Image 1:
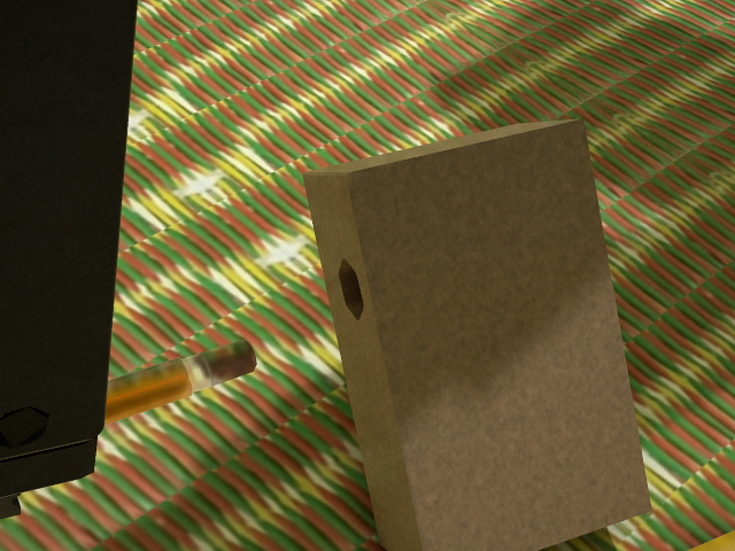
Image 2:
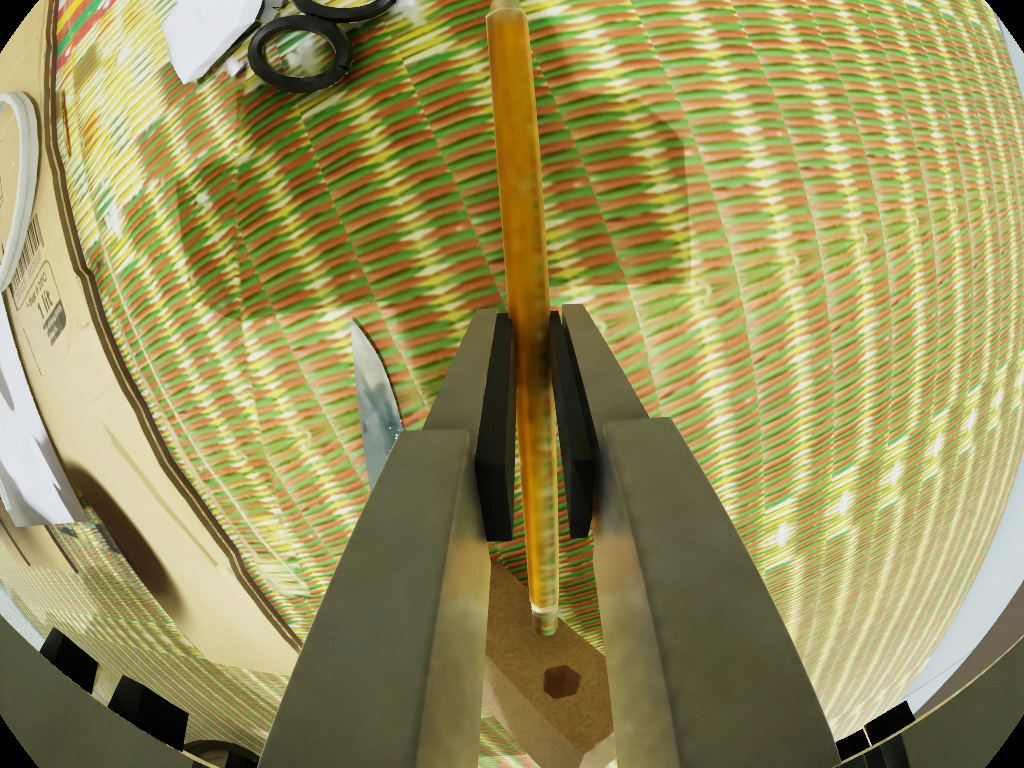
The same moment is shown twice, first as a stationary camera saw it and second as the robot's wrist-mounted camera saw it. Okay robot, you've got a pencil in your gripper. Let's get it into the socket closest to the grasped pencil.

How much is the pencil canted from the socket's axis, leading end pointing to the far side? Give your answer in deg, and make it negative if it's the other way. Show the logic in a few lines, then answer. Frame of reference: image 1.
If it were straight, the pencil would be seen about 78° from end-on
It's seen about 77° from end-on
Its tail end leans 78 - 77 = 1° to the near side, so its leading end points to the far side
=> 1
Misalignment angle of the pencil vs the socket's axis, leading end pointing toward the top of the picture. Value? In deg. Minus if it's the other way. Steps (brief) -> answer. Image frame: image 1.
Leading end at x=252, y=354
20 mm back along its center line: x=156, y=386
If it were straight, that would be at x=154, y=380
The difference has a component of 5.8 px toward the bottom of the picture
At about 5.14 px/mm, that's 5.8 / 5.14 = 1.1 mm
Its tail end leans asin(1.1 / 20) = 3° that way, so its leading end points toward the top of the picture
=> 3
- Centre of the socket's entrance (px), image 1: x=350, y=289
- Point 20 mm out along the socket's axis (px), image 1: x=258, y=313
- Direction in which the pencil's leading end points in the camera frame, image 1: [0.90, -0.29, 0.33]
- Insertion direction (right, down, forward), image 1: [0.92, -0.24, 0.31]
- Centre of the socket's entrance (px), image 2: x=560, y=681
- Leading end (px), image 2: x=545, y=628
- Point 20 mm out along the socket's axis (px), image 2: x=565, y=649
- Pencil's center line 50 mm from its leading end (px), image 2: x=539, y=487
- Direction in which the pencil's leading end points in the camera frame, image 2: [0.07, 0.94, 0.32]
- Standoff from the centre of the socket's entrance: 23.3 mm
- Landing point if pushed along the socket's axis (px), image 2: x=543, y=668
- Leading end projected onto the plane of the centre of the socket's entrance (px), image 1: x=359, y=325
